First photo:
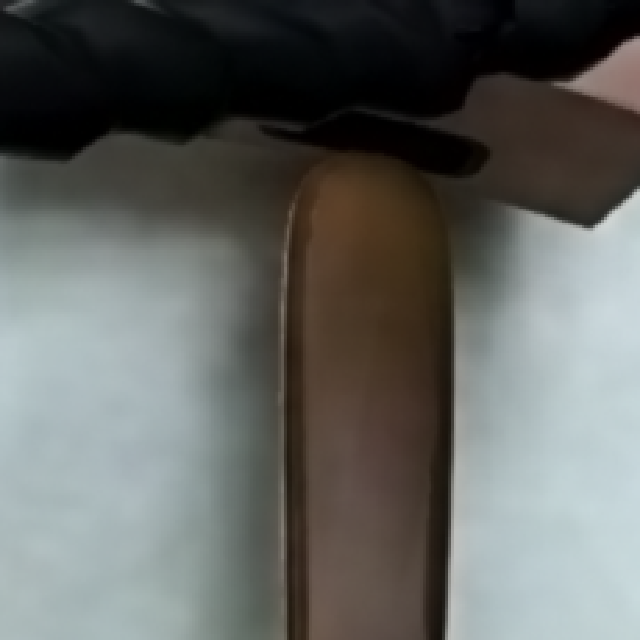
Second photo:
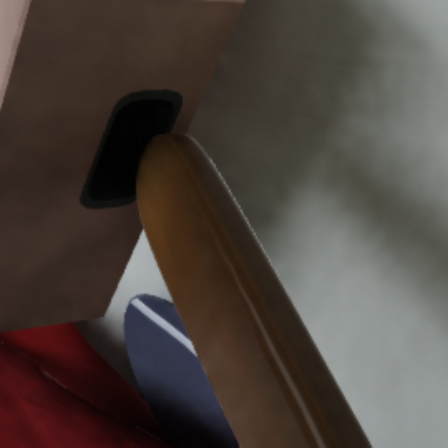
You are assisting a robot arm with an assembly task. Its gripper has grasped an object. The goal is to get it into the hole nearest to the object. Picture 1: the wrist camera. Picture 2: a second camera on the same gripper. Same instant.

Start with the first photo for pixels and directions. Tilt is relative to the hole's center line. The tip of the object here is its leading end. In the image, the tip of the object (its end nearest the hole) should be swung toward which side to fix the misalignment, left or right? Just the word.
right
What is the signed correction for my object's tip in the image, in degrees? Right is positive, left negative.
4.1°
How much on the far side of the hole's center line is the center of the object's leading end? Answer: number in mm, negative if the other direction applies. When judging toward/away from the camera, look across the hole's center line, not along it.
4
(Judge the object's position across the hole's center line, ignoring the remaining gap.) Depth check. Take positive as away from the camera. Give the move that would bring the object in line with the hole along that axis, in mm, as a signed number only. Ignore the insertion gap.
-4
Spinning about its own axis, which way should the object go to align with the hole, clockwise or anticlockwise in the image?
It should go clockwise.
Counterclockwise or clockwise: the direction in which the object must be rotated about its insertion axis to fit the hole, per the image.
clockwise
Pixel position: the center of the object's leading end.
[372, 158]
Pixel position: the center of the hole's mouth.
[373, 137]
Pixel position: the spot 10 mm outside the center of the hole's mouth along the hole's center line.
[365, 208]
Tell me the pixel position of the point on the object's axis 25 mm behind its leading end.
[367, 342]
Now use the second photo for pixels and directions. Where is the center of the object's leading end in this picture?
[155, 152]
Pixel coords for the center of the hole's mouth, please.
[129, 152]
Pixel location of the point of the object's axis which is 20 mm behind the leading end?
[204, 254]
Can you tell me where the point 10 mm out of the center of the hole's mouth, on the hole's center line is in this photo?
[152, 203]
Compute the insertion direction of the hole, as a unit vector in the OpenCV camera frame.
[-0.40, -0.68, 0.61]
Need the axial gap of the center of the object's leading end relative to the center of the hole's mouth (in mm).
1
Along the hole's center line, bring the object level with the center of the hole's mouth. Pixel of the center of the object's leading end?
[152, 147]
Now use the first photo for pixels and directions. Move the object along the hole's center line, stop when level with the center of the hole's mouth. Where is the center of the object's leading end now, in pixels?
[372, 151]
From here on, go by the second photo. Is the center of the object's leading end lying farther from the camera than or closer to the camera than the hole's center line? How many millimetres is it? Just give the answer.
1 mm farther
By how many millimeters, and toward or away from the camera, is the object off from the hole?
1 mm away from the camera.
